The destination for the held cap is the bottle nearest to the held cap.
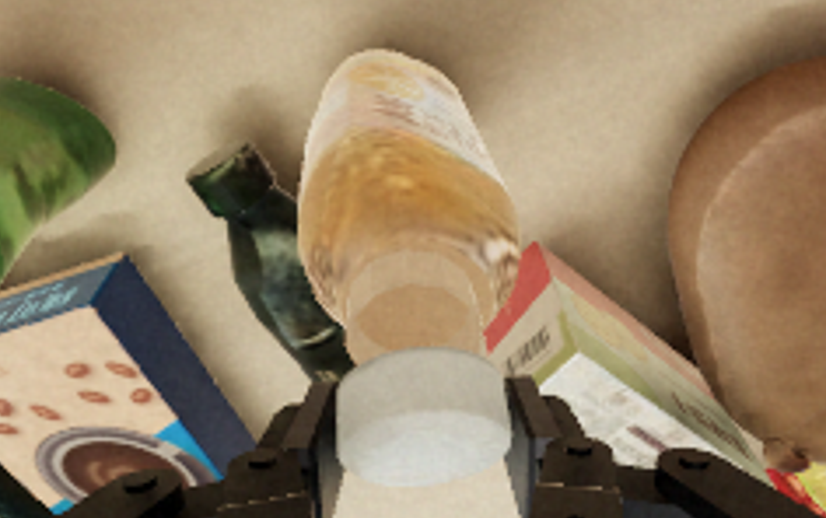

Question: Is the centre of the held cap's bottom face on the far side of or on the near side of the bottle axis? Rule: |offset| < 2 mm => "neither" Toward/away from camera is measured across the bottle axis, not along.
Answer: far side
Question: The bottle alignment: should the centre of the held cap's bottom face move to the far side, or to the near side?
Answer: near side
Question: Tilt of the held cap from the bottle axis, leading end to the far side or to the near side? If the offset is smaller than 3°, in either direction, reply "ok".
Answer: near side
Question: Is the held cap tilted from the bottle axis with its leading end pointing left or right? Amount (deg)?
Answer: left, 1°
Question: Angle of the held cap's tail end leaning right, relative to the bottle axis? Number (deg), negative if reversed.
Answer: +1
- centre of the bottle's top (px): [414, 338]
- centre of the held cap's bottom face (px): [420, 389]
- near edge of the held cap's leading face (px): [417, 345]
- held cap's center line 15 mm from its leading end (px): [425, 448]
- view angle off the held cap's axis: 61°
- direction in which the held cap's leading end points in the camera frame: [-0.12, -0.83, 0.55]
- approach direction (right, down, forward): [-0.11, -0.58, 0.81]
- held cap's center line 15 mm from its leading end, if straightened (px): [424, 434]
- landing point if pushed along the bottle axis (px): [418, 365]
